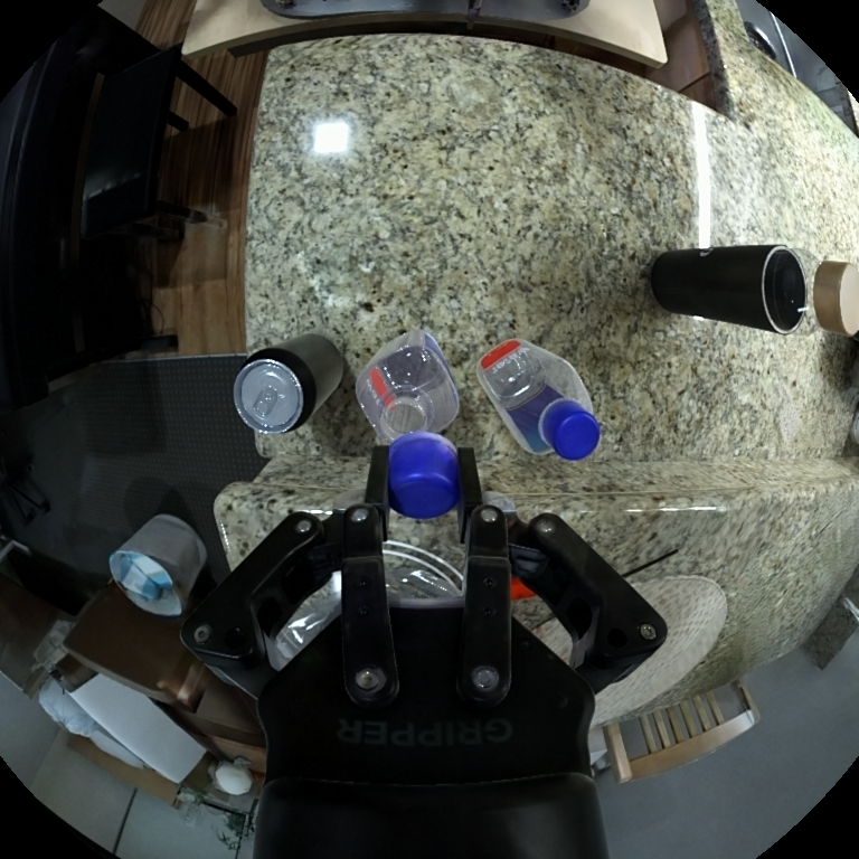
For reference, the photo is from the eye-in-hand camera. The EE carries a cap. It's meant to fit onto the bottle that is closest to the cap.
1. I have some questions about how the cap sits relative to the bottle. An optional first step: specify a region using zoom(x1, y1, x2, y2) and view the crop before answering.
zoom(320, 370, 490, 540)
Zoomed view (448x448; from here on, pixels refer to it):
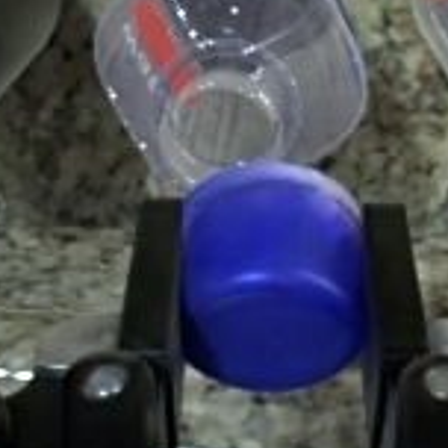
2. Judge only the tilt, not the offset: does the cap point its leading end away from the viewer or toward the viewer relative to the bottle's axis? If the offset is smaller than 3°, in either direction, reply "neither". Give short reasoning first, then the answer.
If it were straight, the cap would be seen about 25° from end-on
It's seen about 47° from end-on
Its rear end leans 47 - 25 = 22° away from the viewer, so its leading end points toward the viewer
=> Toward
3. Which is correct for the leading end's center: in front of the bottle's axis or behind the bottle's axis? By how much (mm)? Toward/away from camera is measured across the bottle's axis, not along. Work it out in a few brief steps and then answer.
Leading end at [269, 229], bottle at [220, 141]
Gap along the axis ≈ 39.2 mm
Pushed straight on, it lands at [269, 148]
Its miss has a component of 3.5 px away from the viewer
Scale that way ≈ 4.69 px/mm
Offset = 3.5 / 4.69 = 0.7 mm
=> 0.7 mm behind
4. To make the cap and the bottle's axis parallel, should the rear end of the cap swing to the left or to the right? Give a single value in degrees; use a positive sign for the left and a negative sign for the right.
2
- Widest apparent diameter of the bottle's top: 127 px
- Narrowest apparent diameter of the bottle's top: 117 px
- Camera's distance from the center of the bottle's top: 19.6 cm
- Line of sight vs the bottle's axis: 20°
